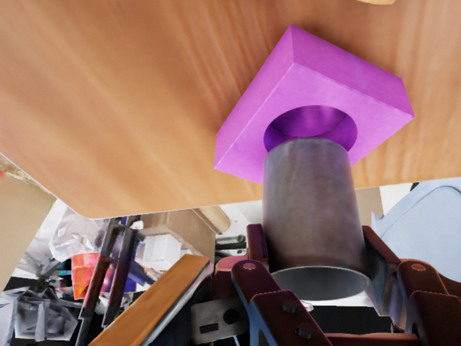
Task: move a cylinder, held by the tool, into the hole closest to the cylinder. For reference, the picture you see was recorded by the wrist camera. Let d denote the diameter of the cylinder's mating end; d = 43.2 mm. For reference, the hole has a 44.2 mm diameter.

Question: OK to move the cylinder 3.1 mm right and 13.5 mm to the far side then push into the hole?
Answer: Not yet. That move goes the wrong way. Move the cylinder 3.1 mm right and 13.5 mm to the near side. Then guide it straight in.
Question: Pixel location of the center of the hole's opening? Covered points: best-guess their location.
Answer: (309, 139)
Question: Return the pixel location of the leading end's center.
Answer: (305, 164)
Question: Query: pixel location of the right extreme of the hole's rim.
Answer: (357, 133)
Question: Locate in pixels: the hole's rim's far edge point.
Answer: (311, 166)
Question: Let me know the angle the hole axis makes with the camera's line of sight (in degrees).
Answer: 49°
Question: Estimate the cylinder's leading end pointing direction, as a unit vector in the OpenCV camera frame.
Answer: [0.06, -0.82, 0.57]
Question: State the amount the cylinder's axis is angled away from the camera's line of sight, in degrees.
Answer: 54°
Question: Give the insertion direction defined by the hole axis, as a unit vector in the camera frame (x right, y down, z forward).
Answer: [0.05, -0.81, 0.59]
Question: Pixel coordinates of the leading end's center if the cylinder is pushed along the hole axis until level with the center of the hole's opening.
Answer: (304, 157)
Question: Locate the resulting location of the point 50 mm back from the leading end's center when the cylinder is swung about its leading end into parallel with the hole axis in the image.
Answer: (313, 258)
